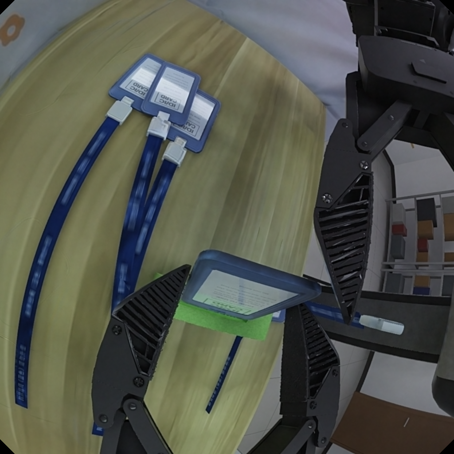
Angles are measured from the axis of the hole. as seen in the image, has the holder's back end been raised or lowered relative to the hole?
it's been raised.
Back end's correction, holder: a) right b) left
b
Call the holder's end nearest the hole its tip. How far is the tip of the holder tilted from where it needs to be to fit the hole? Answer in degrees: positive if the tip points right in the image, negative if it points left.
-5°
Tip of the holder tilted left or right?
Left
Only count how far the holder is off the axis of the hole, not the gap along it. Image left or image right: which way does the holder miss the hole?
Image right
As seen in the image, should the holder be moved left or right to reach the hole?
Left
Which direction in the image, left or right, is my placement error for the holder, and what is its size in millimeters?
Right, 3 mm
